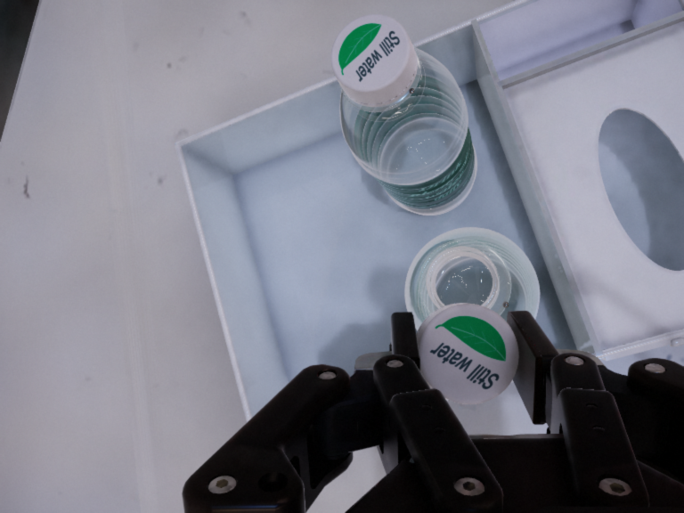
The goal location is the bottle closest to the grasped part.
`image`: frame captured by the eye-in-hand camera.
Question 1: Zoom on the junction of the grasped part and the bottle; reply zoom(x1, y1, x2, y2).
zoom(230, 103, 640, 513)
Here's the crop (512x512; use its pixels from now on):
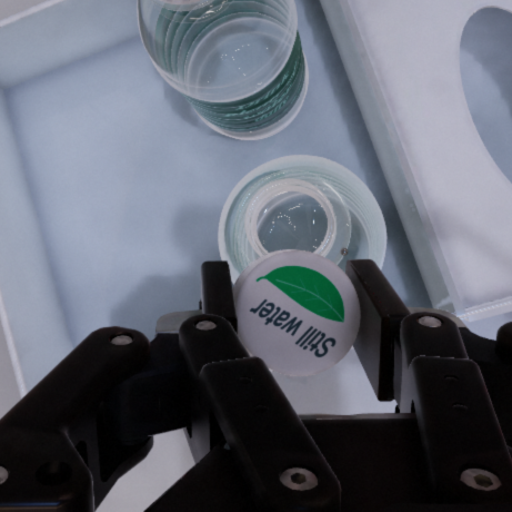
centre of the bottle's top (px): (288, 222)
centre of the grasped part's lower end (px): (289, 309)
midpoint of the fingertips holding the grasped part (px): (286, 295)
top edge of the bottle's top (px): (287, 177)
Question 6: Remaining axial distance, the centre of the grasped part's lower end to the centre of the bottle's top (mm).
Unclear when looking along the axis: about 1 to 24 mm. A side view would settle it.
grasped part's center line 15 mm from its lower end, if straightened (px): (285, 311)
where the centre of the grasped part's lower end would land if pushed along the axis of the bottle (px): (290, 309)
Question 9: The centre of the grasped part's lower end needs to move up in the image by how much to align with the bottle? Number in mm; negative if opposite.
24.5
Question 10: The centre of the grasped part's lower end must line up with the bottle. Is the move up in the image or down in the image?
up
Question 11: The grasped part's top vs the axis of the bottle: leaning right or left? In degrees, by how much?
right, 12 deg
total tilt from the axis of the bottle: 12 deg
